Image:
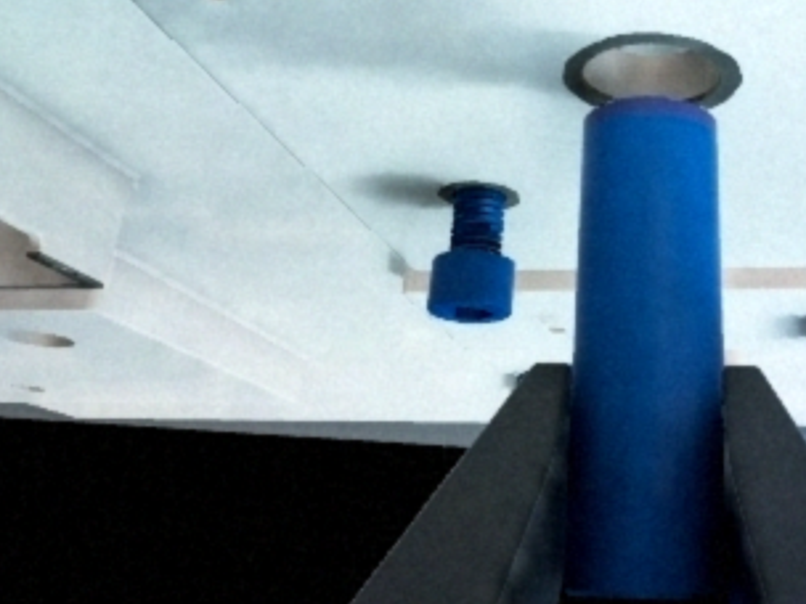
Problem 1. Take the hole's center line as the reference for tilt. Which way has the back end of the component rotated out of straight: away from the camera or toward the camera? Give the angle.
Away from the camera, 1.9°
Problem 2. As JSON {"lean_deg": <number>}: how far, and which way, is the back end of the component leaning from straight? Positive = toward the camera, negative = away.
{"lean_deg": -1.9}
